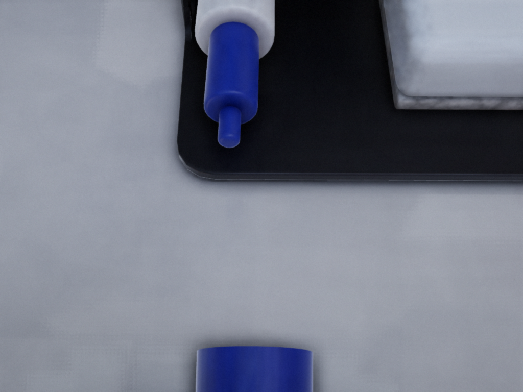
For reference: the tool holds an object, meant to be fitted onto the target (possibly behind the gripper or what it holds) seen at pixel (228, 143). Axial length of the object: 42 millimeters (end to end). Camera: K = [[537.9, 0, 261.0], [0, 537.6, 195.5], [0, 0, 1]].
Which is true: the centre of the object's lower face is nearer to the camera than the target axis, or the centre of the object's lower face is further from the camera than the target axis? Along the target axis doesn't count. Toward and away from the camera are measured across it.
further
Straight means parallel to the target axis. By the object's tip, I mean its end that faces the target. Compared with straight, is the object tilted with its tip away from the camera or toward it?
It's tilted with its tip toward the camera.
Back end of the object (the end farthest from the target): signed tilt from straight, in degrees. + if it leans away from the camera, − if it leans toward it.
7°
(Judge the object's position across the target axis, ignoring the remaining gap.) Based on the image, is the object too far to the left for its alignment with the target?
No
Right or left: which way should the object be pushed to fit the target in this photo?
It should be pushed to the left.
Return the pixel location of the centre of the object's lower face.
[255, 352]
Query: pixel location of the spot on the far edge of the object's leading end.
[253, 357]
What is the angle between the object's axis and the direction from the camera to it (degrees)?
85°
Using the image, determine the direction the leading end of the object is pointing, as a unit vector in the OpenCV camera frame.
[0.01, -0.93, 0.37]
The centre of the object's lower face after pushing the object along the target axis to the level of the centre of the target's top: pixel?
[256, 150]
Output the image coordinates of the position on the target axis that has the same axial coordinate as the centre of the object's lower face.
[221, 348]
